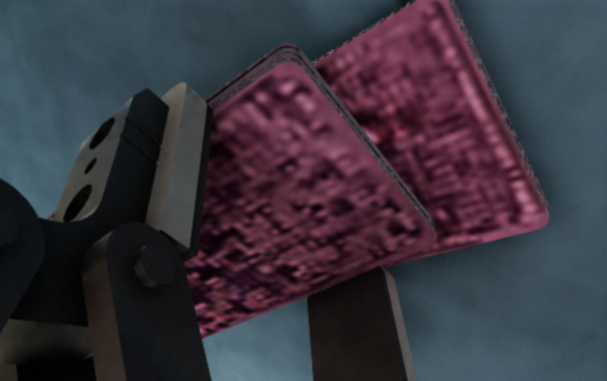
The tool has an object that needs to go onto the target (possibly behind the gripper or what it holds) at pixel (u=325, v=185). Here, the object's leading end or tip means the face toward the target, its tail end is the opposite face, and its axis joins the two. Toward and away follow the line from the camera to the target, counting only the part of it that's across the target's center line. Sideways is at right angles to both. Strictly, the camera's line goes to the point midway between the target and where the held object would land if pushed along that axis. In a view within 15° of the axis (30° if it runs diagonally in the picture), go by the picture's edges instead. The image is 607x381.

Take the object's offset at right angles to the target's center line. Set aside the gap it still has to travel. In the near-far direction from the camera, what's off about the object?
It's too far from the camera.
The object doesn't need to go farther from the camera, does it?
No, it doesn't.
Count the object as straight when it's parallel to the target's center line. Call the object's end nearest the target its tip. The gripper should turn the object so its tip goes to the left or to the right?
So the tip goes to the right.
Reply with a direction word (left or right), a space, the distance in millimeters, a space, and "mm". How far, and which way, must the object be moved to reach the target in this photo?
right 15.6 mm
